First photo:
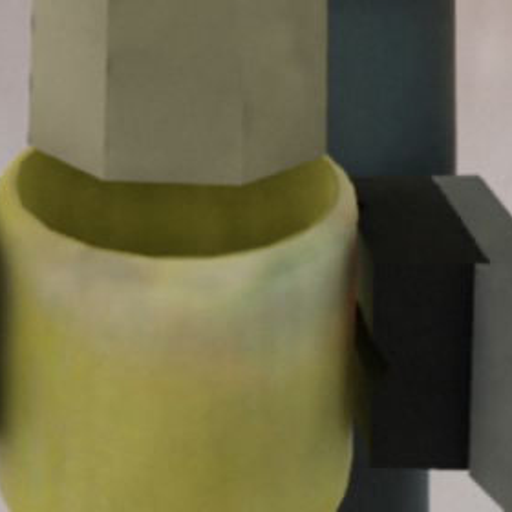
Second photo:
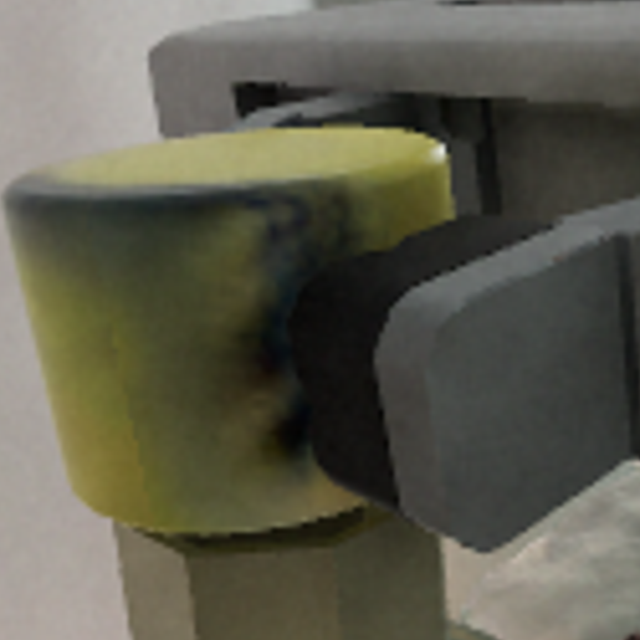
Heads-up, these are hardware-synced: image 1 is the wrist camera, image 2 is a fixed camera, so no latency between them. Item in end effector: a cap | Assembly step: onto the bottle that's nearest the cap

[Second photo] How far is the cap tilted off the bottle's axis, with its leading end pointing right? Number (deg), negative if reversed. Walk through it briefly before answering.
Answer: Leading end at (282, 438)
20 mm back along its center line: (245, 216)
If it were straight, that would be at (259, 213)
The difference has a component of 15.0 px left
At about 12.87 px/mm, that's 15.0 / 12.87 = 1.2 mm
Its tail end leans asin(1.2 / 20) = 3° that way, so its leading end points right
So: 3
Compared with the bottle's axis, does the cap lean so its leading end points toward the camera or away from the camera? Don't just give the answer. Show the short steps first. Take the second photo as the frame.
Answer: If it were straight, the cap would be seen about 69° from end-on
It's seen about 66° from end-on
Its tail end leans 69 - 66 = 3° toward the camera, so its leading end points away from the camera
So: Away
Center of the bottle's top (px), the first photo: (178, 130)
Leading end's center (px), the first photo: (174, 171)
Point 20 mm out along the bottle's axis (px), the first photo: (174, 350)
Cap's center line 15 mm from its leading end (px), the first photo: (172, 330)
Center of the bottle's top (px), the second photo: (287, 479)
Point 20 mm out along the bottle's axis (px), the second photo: (265, 259)
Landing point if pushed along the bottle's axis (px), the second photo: (286, 478)
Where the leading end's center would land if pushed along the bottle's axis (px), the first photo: (175, 131)
